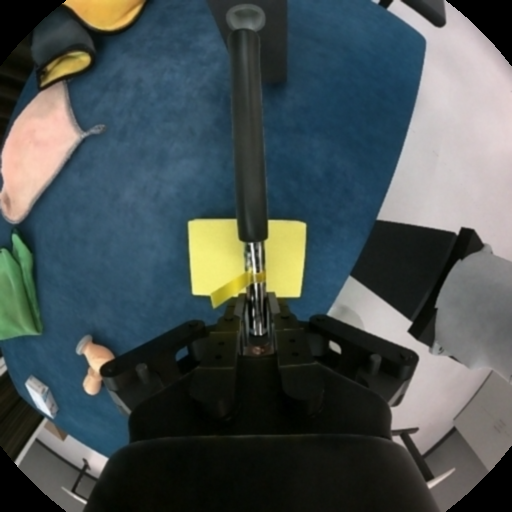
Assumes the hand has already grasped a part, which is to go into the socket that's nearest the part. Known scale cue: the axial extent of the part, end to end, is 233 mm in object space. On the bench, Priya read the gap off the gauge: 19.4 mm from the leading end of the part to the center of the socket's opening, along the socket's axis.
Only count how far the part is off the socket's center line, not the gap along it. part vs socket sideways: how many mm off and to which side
1.9 mm, left

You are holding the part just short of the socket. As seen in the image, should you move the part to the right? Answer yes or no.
Yes

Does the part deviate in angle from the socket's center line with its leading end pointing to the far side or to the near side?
near side

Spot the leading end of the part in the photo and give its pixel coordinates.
(243, 37)

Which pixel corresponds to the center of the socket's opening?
(245, 19)

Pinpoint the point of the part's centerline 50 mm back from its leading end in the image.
(246, 102)

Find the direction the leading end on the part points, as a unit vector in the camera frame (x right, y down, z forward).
[-0.05, -0.95, -0.31]

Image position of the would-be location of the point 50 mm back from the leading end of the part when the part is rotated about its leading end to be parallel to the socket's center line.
(245, 99)

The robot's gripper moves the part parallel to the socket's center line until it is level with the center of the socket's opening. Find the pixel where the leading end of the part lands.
(243, 19)
